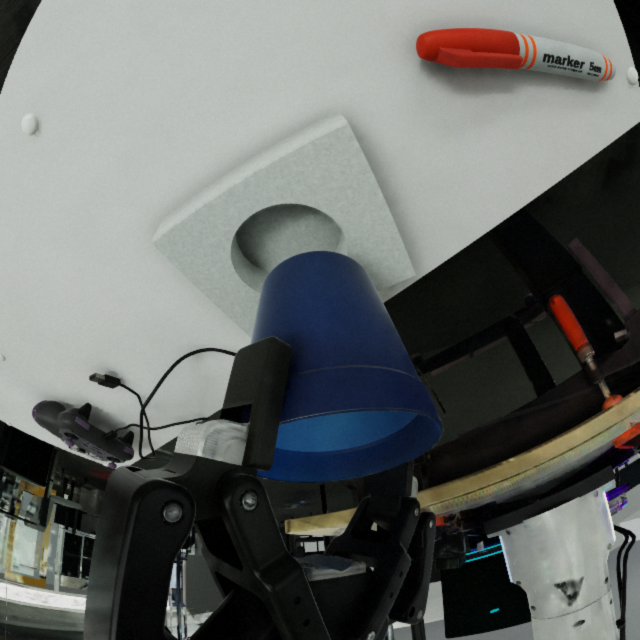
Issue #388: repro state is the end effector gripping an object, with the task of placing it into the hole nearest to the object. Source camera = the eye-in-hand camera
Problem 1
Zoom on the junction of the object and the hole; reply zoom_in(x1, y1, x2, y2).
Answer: zoom_in(110, 180, 500, 570)
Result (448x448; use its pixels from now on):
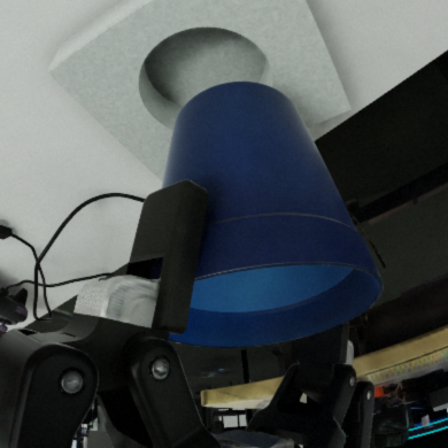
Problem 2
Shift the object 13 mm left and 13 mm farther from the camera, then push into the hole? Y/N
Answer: No. That move goes the wrong way. Shift the object 13 mm left and 13 mm closer to the camera. Then slide it straight in.
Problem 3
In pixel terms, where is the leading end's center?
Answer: (237, 131)
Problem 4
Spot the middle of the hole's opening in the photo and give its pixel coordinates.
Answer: (205, 87)
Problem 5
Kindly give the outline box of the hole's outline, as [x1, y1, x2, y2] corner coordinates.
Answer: [138, 26, 272, 136]
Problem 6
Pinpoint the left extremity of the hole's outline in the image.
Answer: (139, 93)
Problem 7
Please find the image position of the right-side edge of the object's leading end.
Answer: (299, 126)
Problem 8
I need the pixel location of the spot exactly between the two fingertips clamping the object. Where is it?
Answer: (269, 219)
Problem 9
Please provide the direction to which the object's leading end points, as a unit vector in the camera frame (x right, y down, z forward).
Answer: [-0.10, -0.73, 0.68]
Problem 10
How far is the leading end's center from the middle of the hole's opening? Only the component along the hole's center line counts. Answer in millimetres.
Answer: 18 mm
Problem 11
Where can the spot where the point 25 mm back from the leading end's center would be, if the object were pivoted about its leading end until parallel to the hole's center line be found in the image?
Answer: (242, 173)
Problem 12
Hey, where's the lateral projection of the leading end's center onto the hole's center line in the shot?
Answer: (206, 111)
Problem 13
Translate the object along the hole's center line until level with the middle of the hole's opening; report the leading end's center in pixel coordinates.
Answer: (234, 106)
